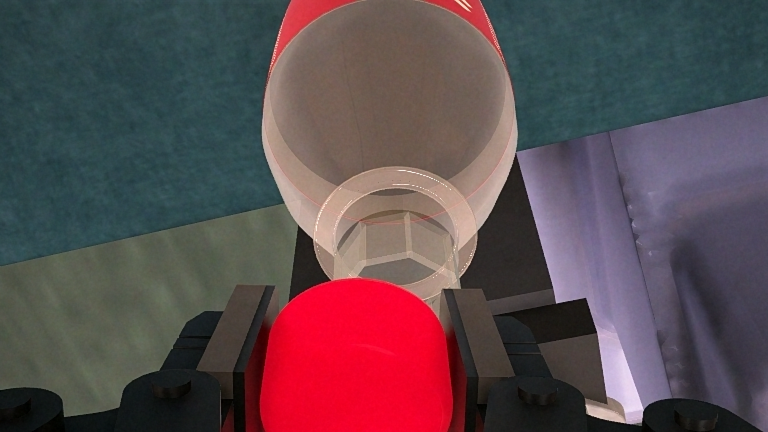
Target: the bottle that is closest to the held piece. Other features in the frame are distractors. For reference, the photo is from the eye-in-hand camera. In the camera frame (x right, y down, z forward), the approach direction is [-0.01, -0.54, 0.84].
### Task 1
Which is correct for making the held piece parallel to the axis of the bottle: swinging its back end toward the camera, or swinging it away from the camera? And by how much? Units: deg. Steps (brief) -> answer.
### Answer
Leading end at (357, 344)
10 mm back along its center line: (356, 386)
If it were straight, that would be at (356, 386)
The difference has a component of 0.6 px away from the camera
At about 4.77 px/mm, that's 0.6 / 4.77 = 0.1 mm
Its back end leans asin(0.1 / 10) = 1° that way, so its leading end points toward the camera
Answer: Toward, 1°
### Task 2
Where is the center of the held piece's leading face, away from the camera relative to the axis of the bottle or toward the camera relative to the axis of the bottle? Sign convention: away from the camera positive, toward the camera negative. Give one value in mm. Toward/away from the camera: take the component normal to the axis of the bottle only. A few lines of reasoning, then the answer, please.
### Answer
Leading end at (357, 344), bottle at (398, 305)
Gap along the axis ≈ 14.6 mm
Pushed straight on, it lands at (358, 291)
Its miss has a component of 14.5 px toward the camera
Scale that way ≈ 4.43 px/mm
Offset = 14.5 / 4.43 = 3.3 mm
Answer: -3.3
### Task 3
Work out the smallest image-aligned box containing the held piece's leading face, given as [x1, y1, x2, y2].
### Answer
[269, 273, 445, 408]
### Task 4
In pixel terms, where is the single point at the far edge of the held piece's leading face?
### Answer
(359, 408)
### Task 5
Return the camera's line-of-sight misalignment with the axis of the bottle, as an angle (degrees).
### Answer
38°
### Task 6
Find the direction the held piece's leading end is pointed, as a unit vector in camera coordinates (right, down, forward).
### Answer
[-0.01, -0.55, 0.84]
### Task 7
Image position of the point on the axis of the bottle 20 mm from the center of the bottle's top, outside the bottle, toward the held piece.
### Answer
(401, 381)
